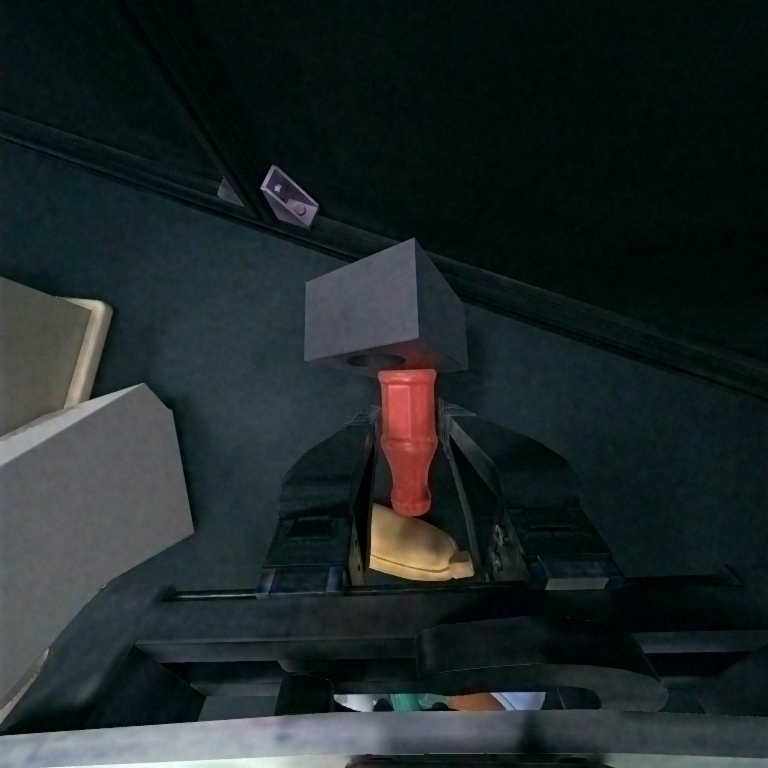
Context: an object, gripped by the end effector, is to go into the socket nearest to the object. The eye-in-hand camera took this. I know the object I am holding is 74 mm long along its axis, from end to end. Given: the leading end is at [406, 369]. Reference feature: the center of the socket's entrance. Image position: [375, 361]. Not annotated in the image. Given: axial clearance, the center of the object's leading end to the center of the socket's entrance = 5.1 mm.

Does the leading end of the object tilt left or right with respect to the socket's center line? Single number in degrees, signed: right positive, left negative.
-1
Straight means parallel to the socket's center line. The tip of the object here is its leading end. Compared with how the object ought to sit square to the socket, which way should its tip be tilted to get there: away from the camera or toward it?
Away from the camera
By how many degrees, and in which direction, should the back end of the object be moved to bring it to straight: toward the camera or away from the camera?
12°, toward the camera
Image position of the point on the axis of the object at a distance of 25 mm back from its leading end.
[408, 417]
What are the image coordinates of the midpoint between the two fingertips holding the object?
[407, 409]
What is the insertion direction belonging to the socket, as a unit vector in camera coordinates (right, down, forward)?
[-0.02, -0.99, 0.15]
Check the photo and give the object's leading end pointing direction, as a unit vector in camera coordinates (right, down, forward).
[-0.04, -1.00, -0.05]
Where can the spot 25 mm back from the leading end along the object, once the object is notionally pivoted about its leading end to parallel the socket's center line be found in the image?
[408, 417]
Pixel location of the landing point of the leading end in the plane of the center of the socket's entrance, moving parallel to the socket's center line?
[406, 360]
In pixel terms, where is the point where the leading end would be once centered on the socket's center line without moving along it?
[376, 370]
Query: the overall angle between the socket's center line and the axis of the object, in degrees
12°
